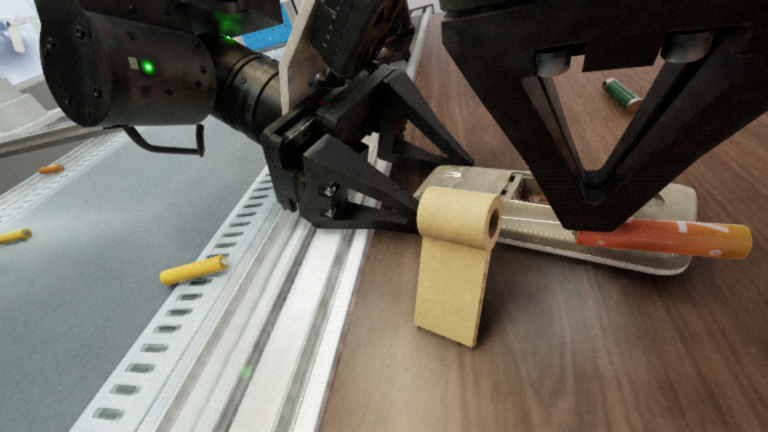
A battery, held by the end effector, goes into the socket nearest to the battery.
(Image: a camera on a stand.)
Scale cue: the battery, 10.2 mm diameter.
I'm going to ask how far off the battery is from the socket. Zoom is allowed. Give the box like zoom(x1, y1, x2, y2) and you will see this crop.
zoom(430, 90, 720, 380)
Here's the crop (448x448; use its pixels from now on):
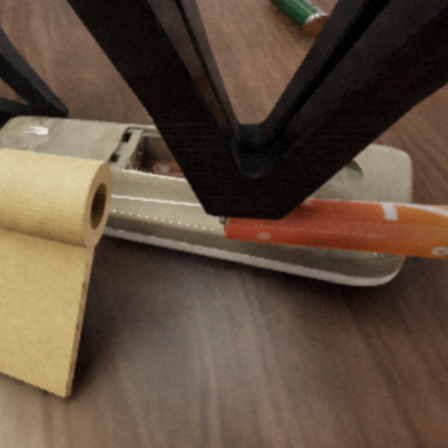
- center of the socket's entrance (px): (98, 206)
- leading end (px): (219, 215)
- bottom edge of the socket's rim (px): (94, 229)
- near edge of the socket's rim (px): (91, 205)
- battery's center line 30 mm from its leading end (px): (389, 228)
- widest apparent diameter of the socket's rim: 48 px
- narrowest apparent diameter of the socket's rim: 13 px
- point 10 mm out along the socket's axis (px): (139, 213)
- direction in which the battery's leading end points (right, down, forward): [-0.91, -0.07, 0.40]
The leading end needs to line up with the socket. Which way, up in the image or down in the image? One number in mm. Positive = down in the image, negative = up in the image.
2.8
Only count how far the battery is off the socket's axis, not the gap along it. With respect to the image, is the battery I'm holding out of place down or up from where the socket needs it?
up
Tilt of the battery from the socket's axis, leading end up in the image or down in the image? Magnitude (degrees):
down, 6 degrees
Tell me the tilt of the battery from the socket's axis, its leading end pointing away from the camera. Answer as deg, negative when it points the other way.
-10
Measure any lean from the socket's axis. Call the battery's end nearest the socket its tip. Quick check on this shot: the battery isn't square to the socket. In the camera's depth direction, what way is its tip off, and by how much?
Toward the camera, 10°
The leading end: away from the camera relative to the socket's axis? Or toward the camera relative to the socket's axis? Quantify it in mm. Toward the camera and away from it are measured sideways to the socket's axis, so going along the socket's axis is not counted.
toward, 2.5 mm
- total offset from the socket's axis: 3.7 mm
